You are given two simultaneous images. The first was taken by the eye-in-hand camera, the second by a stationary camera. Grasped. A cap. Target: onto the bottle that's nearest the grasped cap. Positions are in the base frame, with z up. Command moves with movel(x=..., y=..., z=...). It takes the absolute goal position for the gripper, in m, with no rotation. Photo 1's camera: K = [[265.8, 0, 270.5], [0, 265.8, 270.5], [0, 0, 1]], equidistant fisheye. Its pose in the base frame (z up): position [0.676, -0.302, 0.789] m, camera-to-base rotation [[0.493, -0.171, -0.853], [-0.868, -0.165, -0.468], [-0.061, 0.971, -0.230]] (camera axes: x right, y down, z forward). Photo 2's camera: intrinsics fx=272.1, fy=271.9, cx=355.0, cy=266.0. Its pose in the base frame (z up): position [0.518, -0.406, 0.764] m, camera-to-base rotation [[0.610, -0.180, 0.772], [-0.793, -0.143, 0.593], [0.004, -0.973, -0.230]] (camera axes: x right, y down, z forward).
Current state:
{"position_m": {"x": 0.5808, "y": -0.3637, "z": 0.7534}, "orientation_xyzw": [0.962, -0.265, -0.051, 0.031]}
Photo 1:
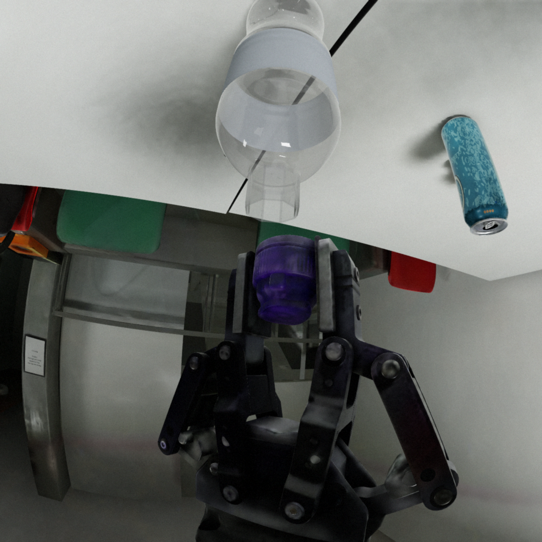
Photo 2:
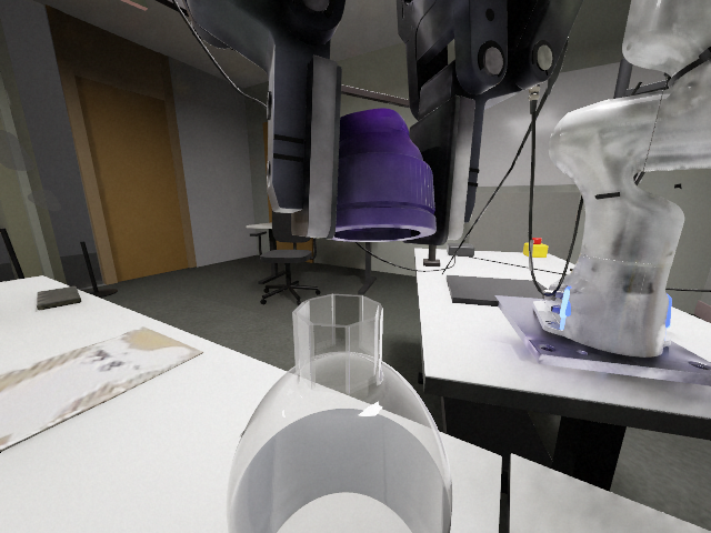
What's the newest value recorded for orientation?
[0.962, -0.265, -0.051, 0.031]

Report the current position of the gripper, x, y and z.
{"x": 0.5808, "y": -0.3637, "z": 0.7534}

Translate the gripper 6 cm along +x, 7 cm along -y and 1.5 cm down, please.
movel(x=0.6408, y=-0.4337, z=0.7384)
